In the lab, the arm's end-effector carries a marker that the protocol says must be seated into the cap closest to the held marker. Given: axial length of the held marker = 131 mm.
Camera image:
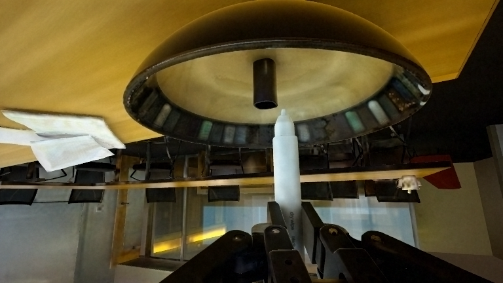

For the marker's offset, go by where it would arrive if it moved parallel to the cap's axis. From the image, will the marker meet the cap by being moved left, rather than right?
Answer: Yes
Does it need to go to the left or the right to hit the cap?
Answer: left
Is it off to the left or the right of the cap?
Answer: right
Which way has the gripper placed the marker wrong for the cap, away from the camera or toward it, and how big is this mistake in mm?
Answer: Away from the camera, 4 mm.
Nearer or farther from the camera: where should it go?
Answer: nearer
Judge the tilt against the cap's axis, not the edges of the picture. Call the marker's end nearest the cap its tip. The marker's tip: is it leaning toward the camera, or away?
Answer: away
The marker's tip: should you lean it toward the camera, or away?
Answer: toward
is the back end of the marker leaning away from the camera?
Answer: no
